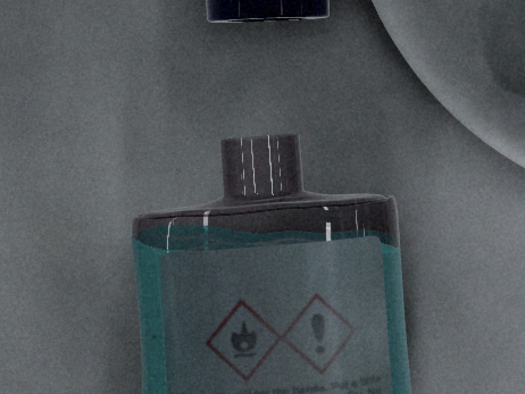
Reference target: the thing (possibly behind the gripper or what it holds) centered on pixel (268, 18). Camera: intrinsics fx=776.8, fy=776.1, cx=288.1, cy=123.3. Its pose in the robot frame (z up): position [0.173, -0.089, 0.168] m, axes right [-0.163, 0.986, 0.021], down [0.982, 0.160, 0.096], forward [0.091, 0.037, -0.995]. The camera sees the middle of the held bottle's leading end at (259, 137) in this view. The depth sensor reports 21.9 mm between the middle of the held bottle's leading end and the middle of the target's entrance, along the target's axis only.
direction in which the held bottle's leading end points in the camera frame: [-0.07, -1.00, 0.05]
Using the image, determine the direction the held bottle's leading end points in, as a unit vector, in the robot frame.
[-0.96, -0.23, -0.15]
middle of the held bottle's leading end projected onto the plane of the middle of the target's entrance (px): (252, 20)
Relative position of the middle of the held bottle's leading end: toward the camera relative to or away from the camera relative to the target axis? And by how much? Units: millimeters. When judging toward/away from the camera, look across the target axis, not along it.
Can't tell exactly from this view: somewhere between 6.0 mm toward and 14.0 mm away. I'd look again from closer, or from another side.
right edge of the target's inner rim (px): (310, 16)
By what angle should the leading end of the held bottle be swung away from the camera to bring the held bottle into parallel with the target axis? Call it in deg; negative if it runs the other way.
-8
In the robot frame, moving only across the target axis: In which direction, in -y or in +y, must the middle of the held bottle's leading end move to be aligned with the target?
+y
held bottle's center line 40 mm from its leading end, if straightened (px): (272, 343)
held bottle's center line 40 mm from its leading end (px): (275, 353)
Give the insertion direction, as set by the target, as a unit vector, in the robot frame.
[-0.98, -0.22, 0.00]
